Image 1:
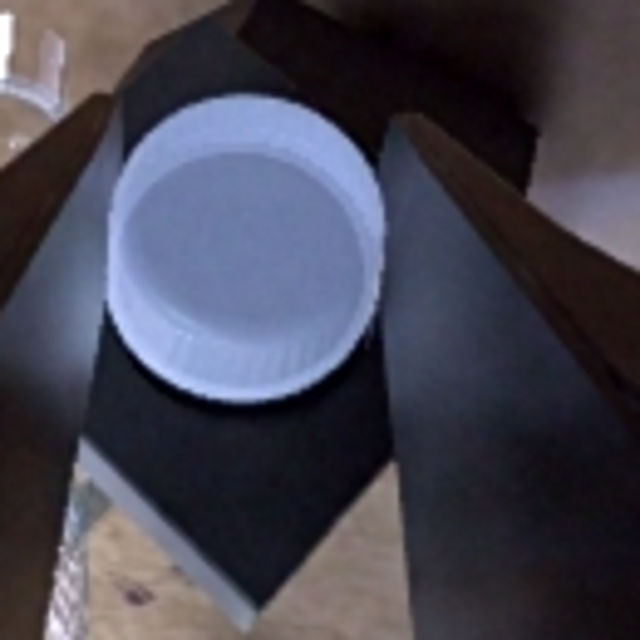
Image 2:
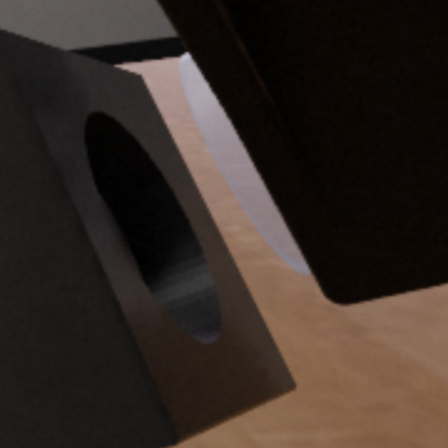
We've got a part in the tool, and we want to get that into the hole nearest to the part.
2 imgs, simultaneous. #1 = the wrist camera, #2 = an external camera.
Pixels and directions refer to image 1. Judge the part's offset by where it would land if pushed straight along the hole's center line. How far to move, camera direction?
2.5 mm away from the camera.
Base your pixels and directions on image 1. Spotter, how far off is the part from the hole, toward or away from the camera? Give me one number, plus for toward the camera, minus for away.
+2.5 mm
